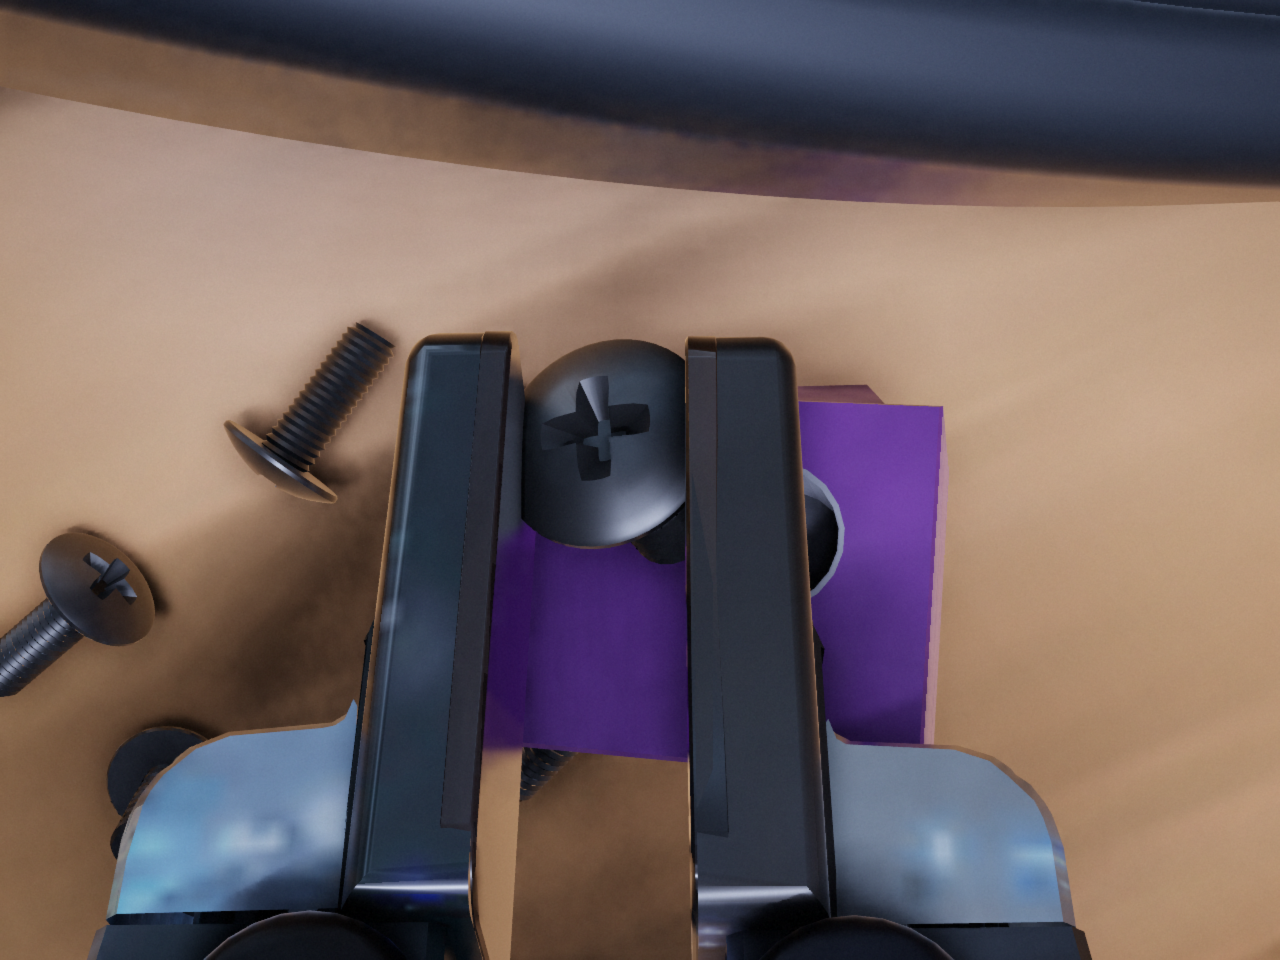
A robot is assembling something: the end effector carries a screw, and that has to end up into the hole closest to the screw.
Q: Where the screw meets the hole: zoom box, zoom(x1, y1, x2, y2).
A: zoom(430, 320, 900, 790)
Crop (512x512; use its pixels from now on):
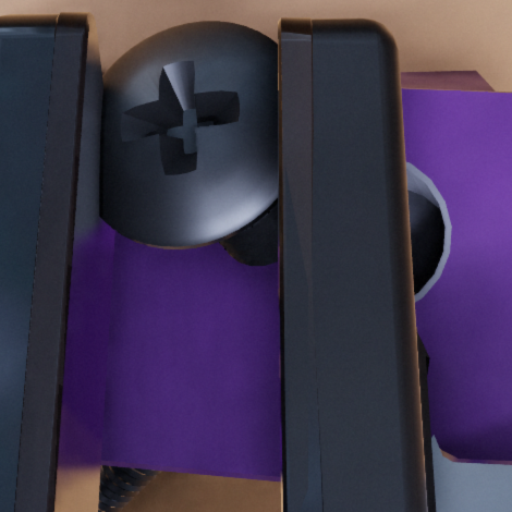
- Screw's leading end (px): (267, 230)
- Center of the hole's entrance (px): (367, 234)
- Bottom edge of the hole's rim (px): (369, 311)
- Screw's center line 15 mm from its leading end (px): (196, 139)
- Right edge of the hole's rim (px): (445, 232)
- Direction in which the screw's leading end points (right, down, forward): [0.31, 0.40, 0.86]

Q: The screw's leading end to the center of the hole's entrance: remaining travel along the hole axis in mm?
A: Can't tell exactly when looking along the axis: about 0 to 6 mm. A look from the side would help.
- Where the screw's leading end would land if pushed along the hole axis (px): (278, 238)
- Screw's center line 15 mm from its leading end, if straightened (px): (220, 193)

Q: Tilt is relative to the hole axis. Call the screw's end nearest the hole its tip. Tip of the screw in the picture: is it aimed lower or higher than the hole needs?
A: lower

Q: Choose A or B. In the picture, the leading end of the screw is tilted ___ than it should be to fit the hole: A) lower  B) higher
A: A

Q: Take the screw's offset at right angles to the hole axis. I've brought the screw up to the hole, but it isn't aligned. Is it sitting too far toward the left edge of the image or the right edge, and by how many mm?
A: The left edge, 6.4 mm

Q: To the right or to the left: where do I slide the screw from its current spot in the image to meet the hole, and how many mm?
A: To the right, 6.4 mm

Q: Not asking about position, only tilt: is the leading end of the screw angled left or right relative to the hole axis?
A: Right

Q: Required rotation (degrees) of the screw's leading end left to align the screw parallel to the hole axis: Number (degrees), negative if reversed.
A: 6.2
